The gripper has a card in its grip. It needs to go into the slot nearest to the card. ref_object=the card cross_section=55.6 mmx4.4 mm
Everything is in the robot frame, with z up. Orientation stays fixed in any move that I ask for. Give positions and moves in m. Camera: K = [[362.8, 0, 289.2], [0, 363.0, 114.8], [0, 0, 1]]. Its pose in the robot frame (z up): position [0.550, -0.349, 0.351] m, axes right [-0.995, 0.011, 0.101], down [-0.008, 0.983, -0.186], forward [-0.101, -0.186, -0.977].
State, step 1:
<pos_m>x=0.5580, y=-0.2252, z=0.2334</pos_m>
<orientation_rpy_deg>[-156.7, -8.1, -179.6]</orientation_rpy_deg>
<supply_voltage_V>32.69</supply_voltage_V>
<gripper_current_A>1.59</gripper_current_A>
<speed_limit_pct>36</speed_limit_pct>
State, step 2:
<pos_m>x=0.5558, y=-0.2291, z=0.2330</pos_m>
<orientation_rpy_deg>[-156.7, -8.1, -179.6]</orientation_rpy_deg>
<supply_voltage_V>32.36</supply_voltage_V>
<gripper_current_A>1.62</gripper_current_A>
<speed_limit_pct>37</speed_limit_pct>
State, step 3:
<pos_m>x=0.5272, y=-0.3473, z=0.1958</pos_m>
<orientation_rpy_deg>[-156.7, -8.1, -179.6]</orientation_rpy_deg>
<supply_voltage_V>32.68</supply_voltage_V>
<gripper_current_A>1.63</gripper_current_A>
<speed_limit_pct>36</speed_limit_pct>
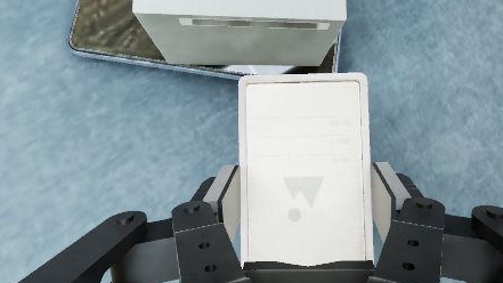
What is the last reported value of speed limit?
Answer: 36%
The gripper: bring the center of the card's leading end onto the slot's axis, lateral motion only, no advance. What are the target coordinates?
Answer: x=0.5474, y=-0.3473, z=0.1928
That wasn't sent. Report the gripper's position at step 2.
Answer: x=0.5558, y=-0.2291, z=0.2330
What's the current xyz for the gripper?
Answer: x=0.5272, y=-0.3473, z=0.1958
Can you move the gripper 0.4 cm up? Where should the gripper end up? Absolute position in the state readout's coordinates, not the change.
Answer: x=0.5272, y=-0.3473, z=0.1998
